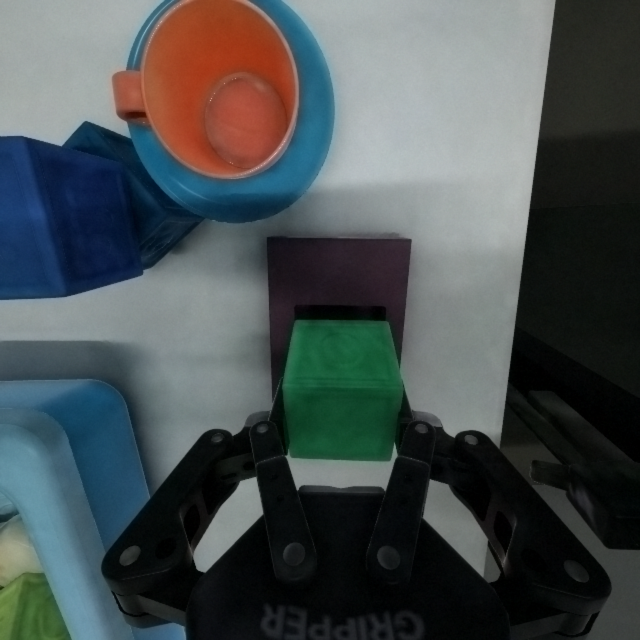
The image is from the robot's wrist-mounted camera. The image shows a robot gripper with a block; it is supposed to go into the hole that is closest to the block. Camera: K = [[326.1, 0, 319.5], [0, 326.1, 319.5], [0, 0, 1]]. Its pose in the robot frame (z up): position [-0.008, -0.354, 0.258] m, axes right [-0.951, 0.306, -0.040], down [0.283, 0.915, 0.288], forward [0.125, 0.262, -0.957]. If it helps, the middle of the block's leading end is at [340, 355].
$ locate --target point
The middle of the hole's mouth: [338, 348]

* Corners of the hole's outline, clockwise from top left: [294, 304], [386, 306], [380, 390], [295, 387]
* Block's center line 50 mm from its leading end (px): [340, 421]
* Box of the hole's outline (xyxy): [294, 304, 386, 390]
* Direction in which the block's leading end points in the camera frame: [0.05, -0.55, 0.83]
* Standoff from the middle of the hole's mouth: 10.2 mm
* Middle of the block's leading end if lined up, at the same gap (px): [339, 354]

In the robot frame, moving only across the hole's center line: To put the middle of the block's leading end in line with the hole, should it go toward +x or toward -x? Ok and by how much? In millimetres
+x, 0.6 mm

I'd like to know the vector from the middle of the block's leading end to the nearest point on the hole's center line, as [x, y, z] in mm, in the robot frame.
[0.6, -0.6, 0.0]

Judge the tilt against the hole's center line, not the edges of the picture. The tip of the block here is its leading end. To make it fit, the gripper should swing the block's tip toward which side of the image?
Left

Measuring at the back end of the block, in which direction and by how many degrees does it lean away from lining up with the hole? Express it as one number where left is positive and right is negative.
+2°

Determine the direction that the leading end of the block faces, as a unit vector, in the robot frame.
[-0.10, -0.27, -0.96]

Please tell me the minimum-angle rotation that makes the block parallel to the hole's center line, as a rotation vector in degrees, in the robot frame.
[16, -6, 0]

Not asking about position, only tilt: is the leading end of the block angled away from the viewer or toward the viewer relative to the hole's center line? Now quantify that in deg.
Toward, 17°
